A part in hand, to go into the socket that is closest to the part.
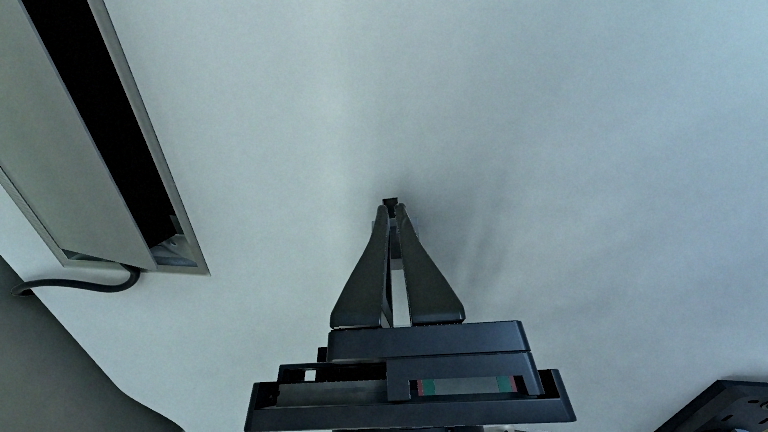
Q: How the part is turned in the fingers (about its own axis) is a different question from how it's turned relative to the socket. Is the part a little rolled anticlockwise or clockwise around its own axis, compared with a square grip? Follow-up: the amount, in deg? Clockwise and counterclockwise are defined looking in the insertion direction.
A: Anticlockwise, 2°
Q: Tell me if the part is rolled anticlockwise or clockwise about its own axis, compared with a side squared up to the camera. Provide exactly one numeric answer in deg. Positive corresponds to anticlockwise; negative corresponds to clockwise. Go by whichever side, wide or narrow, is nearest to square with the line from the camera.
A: -4
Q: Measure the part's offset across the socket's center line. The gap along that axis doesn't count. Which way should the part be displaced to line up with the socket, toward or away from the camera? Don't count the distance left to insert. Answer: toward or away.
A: toward
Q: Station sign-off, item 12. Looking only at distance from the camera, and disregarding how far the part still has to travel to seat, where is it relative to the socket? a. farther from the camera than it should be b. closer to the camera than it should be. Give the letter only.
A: a
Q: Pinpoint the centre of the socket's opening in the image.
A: (387, 231)
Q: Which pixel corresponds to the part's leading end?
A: (393, 220)
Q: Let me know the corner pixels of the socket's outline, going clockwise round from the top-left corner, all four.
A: (379, 227), (395, 226), (396, 234), (379, 236)
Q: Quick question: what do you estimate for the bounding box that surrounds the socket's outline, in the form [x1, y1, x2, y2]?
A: [379, 226, 396, 236]
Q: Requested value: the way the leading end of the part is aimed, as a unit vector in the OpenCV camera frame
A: [0.13, 0.56, 0.82]
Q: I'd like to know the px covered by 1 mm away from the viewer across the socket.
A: 1.3
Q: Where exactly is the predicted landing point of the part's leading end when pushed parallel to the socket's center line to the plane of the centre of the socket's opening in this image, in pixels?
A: (394, 225)
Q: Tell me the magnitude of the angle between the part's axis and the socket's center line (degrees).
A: 1°
